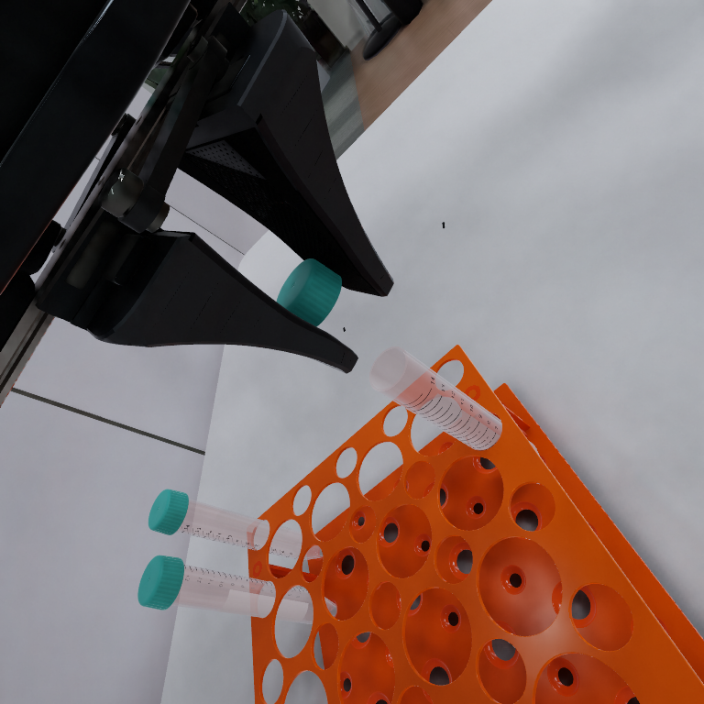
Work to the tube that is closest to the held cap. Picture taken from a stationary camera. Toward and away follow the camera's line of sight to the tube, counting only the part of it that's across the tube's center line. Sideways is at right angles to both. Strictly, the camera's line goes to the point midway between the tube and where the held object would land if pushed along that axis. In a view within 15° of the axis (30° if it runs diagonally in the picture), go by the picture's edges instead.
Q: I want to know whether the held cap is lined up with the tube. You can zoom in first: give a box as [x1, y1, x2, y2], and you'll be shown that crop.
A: [260, 210, 450, 400]
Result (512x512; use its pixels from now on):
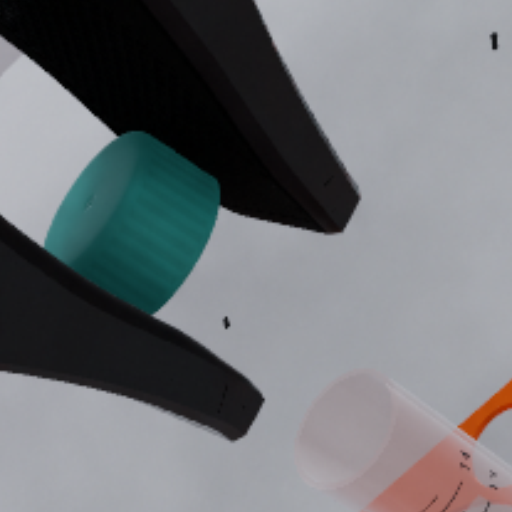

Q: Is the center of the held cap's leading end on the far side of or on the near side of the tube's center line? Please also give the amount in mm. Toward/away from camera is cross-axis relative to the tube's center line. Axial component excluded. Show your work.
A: Leading end at (162, 250), tube at (343, 427)
Gap along the axis ≈ 29.6 mm
Pushed straight on, it lands at (326, 368)
Its miss has a component of 48.6 px to the far side
Scale that way ≈ 4.82 px/mm
Offset = 48.6 / 4.82 = 10.1 mm
=> 10.1 mm to the far side

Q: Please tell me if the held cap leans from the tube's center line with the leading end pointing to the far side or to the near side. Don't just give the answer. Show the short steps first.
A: If it were straight, the held cap would be seen about 63° from end-on
It's seen about 68° from end-on
Its tail end leans 68 - 63 = 5° to the far side, so its leading end points to the near side
=> Near side

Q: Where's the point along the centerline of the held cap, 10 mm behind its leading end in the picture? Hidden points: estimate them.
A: (93, 205)

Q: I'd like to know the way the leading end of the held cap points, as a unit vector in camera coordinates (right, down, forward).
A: [0.74, 0.46, 0.49]

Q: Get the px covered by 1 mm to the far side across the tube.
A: 5.1

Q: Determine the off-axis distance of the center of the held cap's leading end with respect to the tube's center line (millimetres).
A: 11.2
